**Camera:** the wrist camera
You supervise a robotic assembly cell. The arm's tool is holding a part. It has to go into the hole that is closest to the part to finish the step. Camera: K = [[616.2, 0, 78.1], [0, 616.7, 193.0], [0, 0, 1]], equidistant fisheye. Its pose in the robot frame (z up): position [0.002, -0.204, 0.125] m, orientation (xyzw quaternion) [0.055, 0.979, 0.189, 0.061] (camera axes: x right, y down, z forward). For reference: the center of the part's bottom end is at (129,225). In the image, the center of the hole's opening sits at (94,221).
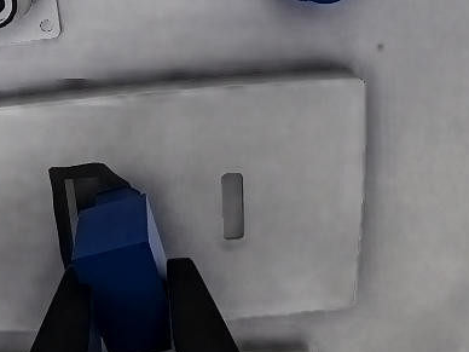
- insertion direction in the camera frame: [0.10, -0.38, 0.92]
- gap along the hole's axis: 2.5 mm
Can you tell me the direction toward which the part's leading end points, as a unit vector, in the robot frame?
[0.02, -0.06, -1.00]
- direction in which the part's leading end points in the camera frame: [0.07, -0.43, 0.90]
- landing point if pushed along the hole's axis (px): (129,219)
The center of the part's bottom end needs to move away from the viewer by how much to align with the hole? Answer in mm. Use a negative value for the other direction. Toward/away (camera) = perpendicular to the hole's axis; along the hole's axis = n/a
1.2
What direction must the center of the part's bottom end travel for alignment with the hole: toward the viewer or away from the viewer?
away
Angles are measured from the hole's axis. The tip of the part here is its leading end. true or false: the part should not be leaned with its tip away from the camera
false
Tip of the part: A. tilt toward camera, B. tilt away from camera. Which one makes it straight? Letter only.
B
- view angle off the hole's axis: 25°
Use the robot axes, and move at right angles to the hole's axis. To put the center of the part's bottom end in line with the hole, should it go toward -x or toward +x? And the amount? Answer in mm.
+x, 7.0 mm
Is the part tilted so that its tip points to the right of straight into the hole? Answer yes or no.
no
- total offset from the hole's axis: 7.0 mm
